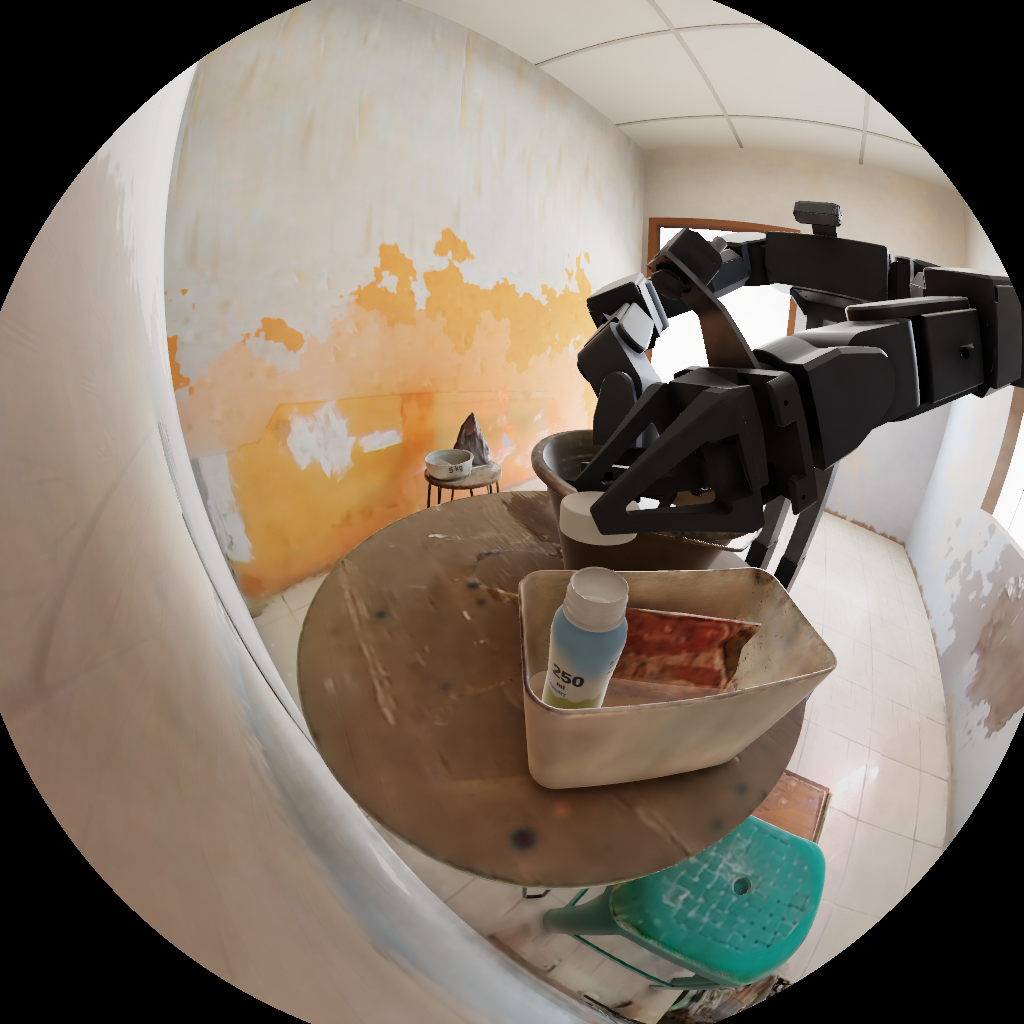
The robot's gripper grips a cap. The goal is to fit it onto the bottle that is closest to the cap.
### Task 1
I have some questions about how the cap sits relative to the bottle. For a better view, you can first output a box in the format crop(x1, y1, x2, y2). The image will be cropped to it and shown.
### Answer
crop(510, 490, 660, 640)
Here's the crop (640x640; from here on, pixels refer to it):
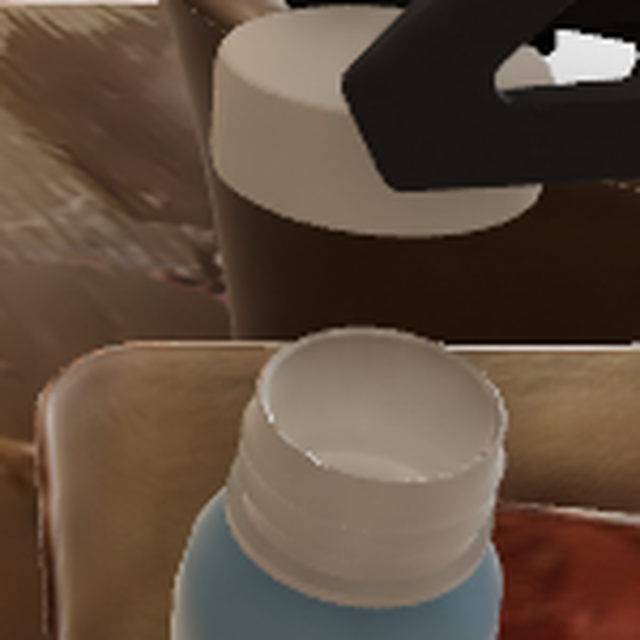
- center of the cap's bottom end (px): [377, 163]
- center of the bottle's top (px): [382, 400]
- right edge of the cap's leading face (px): [543, 182]
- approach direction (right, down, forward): [-0.03, 0.88, 0.48]
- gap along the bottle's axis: 0.037 m
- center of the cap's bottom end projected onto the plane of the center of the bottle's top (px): [335, 401]
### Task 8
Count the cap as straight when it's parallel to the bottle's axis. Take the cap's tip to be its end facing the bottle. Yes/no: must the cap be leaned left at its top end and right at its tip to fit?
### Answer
no
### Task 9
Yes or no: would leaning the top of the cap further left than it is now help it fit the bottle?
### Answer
no
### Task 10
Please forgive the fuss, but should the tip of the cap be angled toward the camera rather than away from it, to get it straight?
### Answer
No
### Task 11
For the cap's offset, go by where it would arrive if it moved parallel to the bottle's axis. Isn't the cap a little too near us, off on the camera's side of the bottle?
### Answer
Yes
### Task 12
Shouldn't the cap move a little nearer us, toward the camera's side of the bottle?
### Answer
No
